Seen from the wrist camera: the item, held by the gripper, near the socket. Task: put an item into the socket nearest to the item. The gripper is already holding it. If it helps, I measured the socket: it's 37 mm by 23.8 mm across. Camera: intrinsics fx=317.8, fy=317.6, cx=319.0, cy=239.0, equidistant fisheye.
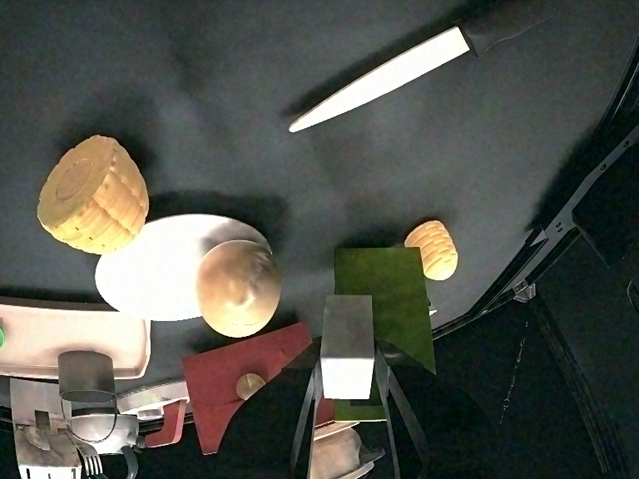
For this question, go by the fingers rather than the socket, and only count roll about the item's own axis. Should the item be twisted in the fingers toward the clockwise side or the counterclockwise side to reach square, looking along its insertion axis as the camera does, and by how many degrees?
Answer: the counterclockwise side, 2 degrees
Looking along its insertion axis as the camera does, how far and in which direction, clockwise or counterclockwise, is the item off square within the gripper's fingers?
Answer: It's 2° clockwise off square in the fingers.
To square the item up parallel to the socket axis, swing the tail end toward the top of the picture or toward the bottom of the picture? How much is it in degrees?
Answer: down, 21°
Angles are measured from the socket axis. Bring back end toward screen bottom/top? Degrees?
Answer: Toward screen bottom, 21°
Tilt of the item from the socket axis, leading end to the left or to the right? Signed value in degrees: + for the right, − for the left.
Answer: 0
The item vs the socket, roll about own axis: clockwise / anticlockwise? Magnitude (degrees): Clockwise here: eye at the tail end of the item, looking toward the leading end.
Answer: clockwise, 2°
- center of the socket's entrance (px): (370, 372)
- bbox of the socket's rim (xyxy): [348, 340, 393, 406]
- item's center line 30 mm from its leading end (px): (348, 332)
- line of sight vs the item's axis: 32°
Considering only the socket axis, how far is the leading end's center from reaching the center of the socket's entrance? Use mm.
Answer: Unclear when looking along the axis: about 8 to 27 mm. A look from the side would settle it.
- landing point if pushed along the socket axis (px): (346, 374)
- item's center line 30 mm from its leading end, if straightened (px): (349, 356)
